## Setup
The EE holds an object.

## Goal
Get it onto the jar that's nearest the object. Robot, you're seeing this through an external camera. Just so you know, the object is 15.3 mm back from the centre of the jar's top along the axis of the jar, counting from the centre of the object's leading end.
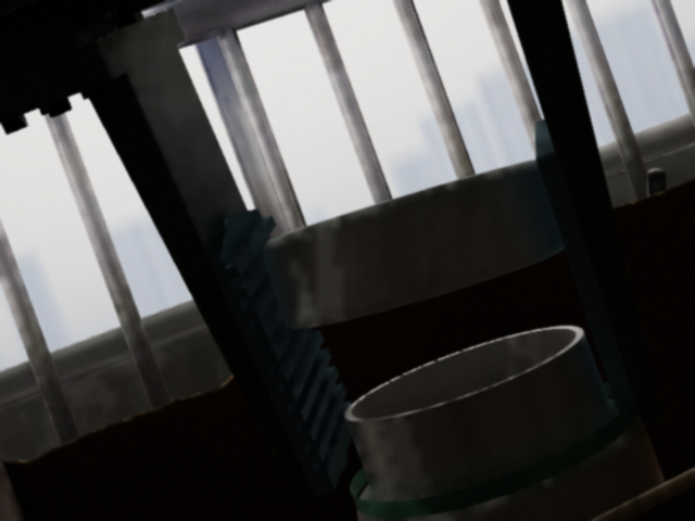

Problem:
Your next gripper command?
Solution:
Tilt the object's tail end 4 degrees left, pivoting on its bottom. Shift the object 2 mm toward the camera. Then slide it straight on.
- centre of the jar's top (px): (461, 371)
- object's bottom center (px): (427, 287)
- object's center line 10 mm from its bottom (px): (410, 232)
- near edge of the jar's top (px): (470, 395)
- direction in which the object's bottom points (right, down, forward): [0.29, 0.96, 0.02]
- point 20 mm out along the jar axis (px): (421, 261)
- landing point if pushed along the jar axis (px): (457, 370)
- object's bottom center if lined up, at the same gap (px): (430, 287)
